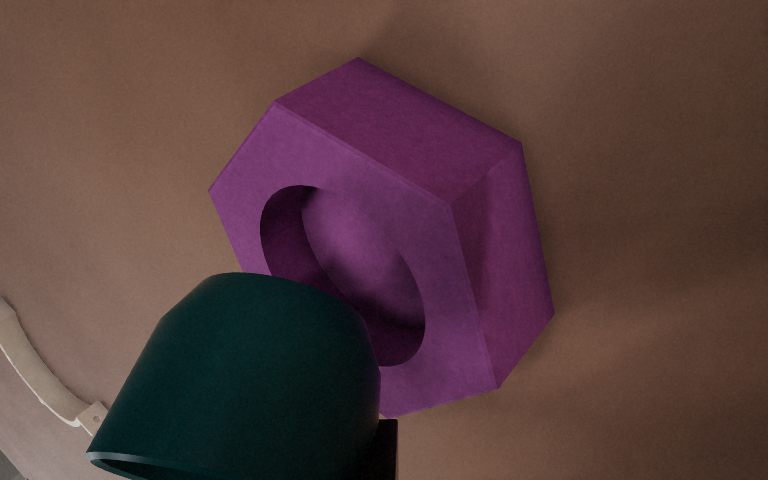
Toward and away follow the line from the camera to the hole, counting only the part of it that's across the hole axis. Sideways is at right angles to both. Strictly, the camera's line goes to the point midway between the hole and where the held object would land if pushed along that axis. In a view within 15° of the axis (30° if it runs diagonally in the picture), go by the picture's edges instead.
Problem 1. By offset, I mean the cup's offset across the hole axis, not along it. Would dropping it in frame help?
Yes

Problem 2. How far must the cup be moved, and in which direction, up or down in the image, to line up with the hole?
3 mm down

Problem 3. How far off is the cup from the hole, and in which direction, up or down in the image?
3 mm up

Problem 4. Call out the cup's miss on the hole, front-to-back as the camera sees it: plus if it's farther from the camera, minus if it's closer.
+1 mm

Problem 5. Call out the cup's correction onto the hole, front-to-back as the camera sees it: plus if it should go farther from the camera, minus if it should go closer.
-1 mm

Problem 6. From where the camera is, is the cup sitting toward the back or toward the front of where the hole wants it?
back

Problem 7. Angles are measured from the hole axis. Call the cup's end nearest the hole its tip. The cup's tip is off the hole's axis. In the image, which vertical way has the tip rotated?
Up

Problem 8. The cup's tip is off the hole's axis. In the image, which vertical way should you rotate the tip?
Down
